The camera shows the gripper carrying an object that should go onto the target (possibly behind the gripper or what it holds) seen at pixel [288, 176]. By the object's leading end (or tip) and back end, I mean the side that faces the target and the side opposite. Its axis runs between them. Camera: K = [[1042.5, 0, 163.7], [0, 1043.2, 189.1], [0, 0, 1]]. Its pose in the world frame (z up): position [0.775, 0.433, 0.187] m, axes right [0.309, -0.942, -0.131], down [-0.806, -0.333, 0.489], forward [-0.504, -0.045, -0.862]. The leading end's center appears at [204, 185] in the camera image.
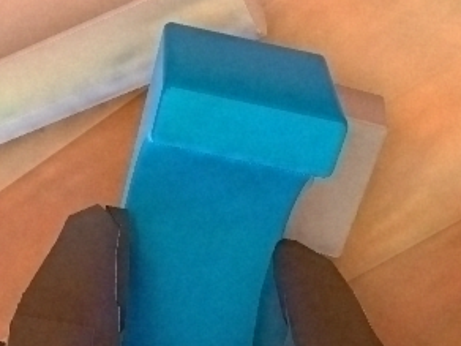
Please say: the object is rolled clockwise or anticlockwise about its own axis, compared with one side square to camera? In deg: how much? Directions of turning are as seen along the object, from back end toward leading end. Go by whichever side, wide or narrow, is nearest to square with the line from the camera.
Clockwise, 16.8°
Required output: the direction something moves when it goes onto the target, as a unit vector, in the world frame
[0.00, 0.00, -1.00]
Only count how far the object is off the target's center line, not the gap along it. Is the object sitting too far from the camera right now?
Yes
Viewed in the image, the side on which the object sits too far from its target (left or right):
Left
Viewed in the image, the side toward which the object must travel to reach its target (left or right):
Right
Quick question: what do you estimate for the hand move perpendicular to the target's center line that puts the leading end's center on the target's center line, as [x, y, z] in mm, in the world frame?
[6.0, -14.2, 0.0]
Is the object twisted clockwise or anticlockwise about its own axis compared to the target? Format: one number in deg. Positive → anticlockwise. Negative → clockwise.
-0.8
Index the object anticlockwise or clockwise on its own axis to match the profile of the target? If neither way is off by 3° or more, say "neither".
neither
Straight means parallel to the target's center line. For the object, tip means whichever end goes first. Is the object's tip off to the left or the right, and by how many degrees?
The left, 7.1°
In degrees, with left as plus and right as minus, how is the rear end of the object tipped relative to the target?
-7.1°
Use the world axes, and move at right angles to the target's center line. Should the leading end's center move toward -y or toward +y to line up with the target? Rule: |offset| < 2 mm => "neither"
-y
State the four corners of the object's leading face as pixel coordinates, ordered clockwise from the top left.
[165, 17], [326, 53], [238, 327], [97, 300]
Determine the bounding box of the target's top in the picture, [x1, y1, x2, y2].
[194, 85, 389, 259]
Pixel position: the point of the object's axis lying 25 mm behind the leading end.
[209, 256]
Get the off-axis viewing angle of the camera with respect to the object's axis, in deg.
28.3°
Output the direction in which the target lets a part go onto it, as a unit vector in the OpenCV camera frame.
[0.13, -0.49, 0.86]
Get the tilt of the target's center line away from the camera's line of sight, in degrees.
28.6°
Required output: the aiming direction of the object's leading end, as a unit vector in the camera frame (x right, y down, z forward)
[0.01, -0.48, 0.88]
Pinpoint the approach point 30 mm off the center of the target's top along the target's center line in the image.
[283, 264]
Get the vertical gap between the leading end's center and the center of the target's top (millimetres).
3.1 mm
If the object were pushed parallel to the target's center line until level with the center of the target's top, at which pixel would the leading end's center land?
[206, 176]
